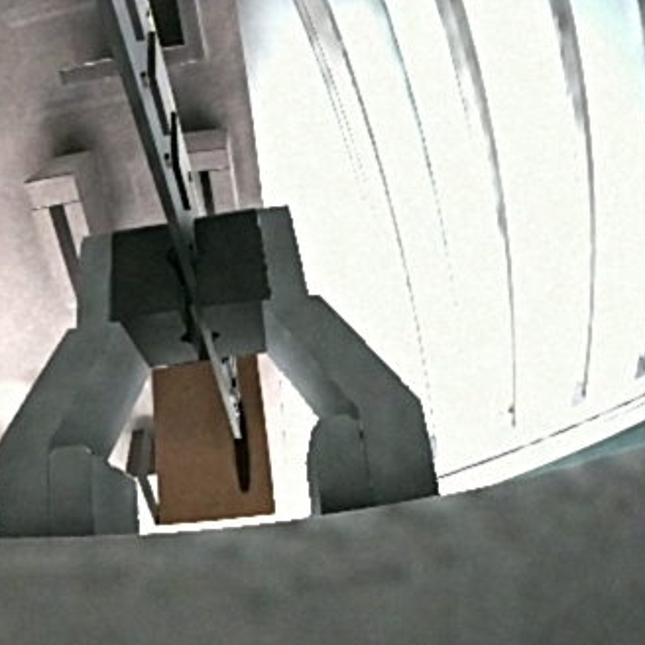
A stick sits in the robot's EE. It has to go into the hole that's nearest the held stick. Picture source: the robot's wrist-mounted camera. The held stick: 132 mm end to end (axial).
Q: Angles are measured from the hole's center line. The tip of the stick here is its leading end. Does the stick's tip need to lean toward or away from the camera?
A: It needs to lean away from the camera.
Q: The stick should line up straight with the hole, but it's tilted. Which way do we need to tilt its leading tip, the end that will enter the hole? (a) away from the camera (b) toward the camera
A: a
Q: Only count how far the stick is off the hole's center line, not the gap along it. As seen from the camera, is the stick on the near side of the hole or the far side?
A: far
